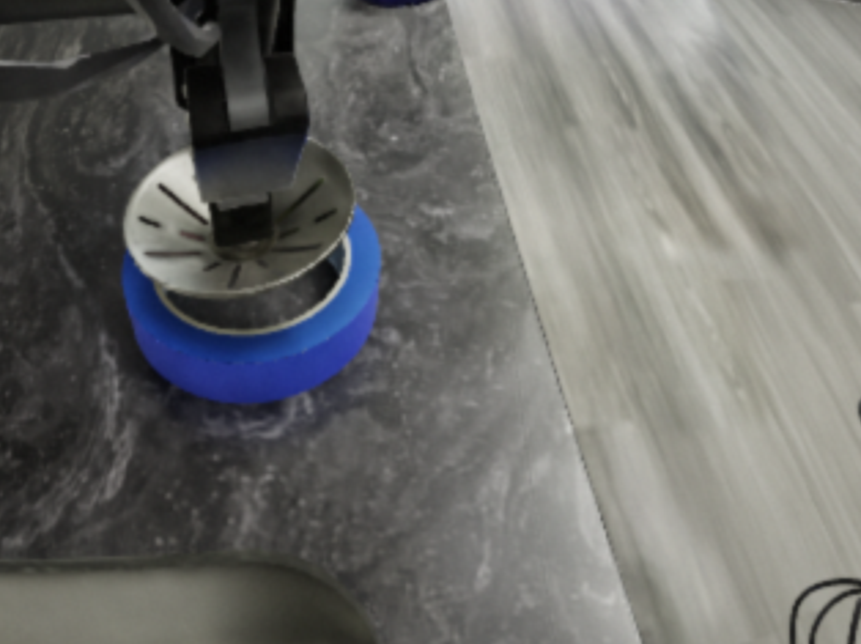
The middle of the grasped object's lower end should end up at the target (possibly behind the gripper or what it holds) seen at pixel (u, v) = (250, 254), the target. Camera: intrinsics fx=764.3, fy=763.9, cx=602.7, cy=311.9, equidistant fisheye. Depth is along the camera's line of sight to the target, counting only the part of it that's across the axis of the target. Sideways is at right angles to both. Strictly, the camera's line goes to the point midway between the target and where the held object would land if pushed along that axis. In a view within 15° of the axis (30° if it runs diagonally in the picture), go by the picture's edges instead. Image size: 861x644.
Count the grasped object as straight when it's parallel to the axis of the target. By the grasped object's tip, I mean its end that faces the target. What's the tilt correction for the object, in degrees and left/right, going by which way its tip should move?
4° left
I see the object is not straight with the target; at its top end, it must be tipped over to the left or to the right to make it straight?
It must be tipped to the right.
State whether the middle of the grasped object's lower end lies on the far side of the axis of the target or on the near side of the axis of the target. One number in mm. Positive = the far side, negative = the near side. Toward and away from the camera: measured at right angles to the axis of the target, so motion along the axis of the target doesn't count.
-8.5
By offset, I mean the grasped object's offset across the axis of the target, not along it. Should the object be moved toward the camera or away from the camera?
away from the camera
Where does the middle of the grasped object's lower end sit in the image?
(244, 237)
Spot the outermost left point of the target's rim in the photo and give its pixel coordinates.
(155, 265)
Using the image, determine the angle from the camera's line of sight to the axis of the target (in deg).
45°
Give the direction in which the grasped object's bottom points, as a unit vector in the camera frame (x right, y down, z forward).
[-0.21, 0.63, 0.75]
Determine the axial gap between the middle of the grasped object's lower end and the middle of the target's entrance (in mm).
17.2 mm
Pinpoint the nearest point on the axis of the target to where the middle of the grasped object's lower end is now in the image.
(247, 221)
